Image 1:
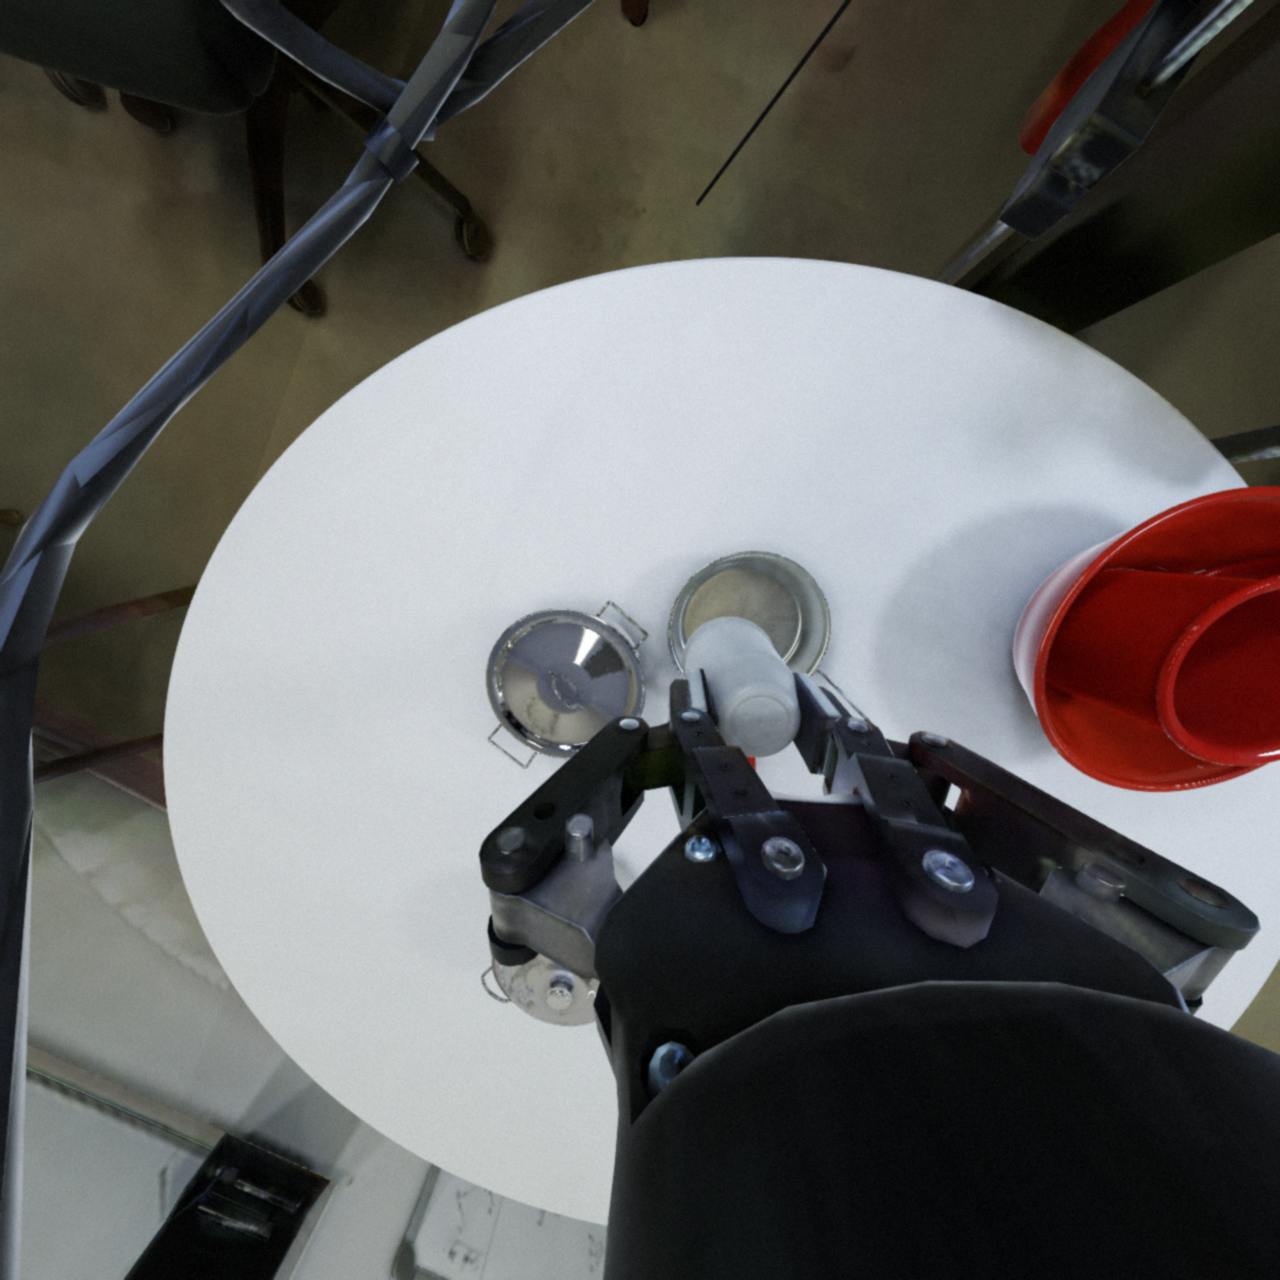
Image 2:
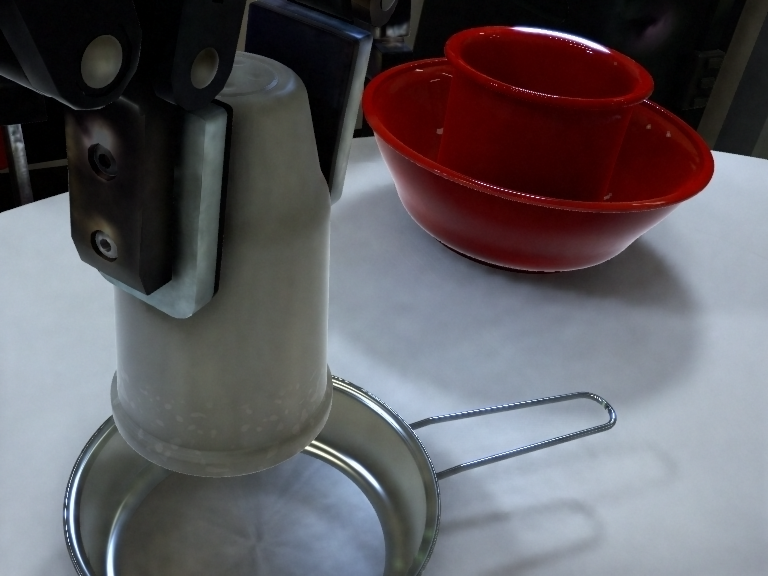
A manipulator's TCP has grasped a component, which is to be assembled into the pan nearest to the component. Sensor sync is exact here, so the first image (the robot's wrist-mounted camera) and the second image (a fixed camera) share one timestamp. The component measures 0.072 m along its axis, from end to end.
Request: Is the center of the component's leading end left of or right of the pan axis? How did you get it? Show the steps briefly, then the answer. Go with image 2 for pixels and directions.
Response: Leading end at (224, 397), pan at (259, 483)
Gap along the axis ≈ 49.0 mm
Pushed straight in, it lands at (223, 540)
Its miss has a component of 34.7 px left
Scale that way ≈ 3.91 px/mm
Offset = 34.7 / 3.91 = 8.9 mm
Answer: Left
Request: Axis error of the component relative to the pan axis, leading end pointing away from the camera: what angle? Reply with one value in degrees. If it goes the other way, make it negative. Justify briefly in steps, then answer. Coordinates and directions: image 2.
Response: Leading end at (224, 397)
50 mm back along its center line: (222, 191)
If it were straight, that would be at (227, 192)
The difference has a component of 0.8 px farther from the camera
At about 2.76 px/mm, that's 0.8 / 2.76 = 0.3 mm
Its rear end leans asin(0.3 / 50) = 0° that way
Answer: 0
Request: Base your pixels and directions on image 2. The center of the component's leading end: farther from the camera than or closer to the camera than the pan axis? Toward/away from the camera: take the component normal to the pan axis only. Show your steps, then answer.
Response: Image 2: leading end at (224, 397), pan at (259, 483)
Image 1: leading end at (727, 660), pan at (748, 633)
Let g be the gap along the axis, d the offset away from image 2's camera, and s the offset to the right in image 2
s ≈ -8.9 mm
In image 2 it looks 17.8 mm out along the axis: 0.65 g + 0.76 d + 0.02 s = 17.8
In image 1 it looks -16.5 mm across the axis (right is positive): 0.99 d - 0.15 s = -16.5
Solving: g = 48.7 mm, d = -18.0 mm
Answer: Closer
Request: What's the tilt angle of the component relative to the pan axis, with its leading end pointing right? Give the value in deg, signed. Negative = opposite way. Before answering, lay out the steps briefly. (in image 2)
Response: Leading end at (224, 397)
50 mm back along its center line: (222, 191)
If it were straight, that would be at (227, 192)
The difference has a component of 4.3 px left
At about 5.73 px/mm, that's 4.3 / 5.73 = 0.8 mm
Its rear end leans asin(0.8 / 50) = 1° that way, so its leading end points right
Answer: 1
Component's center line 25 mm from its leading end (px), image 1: (736, 677)
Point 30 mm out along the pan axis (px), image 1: (759, 646)
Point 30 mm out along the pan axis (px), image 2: (263, 403)
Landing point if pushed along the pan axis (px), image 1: (715, 636)
